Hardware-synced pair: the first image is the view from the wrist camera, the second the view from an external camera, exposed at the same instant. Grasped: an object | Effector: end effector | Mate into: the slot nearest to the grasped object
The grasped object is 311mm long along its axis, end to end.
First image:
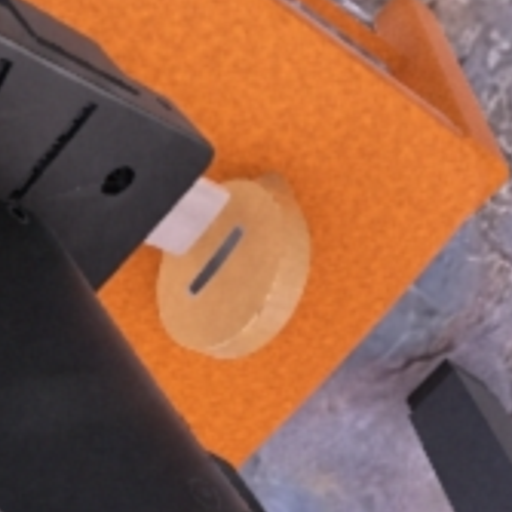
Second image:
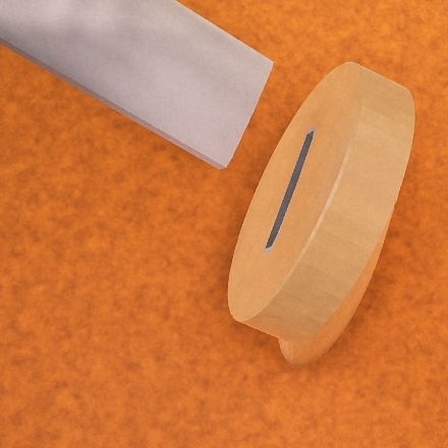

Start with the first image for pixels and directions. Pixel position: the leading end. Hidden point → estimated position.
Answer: [203, 223]
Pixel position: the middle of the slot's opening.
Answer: [215, 262]
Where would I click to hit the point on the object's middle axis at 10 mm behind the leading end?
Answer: [185, 215]
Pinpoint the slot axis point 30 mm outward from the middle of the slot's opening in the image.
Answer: [152, 236]
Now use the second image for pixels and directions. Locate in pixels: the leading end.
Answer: [248, 115]
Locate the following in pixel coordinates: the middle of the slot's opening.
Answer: [291, 188]
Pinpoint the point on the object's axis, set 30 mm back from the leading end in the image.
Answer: [138, 47]
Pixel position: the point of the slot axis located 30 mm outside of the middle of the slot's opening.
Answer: [172, 134]
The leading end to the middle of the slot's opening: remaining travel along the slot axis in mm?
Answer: 15.5 mm
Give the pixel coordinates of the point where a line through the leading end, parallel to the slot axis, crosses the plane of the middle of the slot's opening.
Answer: [308, 142]
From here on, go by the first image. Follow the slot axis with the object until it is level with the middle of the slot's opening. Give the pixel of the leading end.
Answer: [235, 237]
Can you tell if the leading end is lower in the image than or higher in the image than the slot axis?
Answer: higher
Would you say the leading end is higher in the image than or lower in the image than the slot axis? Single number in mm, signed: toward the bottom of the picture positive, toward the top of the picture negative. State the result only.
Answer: -10.8
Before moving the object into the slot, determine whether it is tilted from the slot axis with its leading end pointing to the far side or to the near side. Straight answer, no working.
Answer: far side
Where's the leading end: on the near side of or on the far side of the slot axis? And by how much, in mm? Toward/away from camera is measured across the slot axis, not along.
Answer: near side, 4.6 mm
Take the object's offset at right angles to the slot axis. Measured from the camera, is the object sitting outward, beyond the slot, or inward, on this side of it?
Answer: Inward
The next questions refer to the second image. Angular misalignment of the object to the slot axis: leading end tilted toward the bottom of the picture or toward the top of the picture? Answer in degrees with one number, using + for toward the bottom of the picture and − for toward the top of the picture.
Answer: 6
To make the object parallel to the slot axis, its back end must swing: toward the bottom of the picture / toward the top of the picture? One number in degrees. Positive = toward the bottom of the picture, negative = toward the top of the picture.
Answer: 6
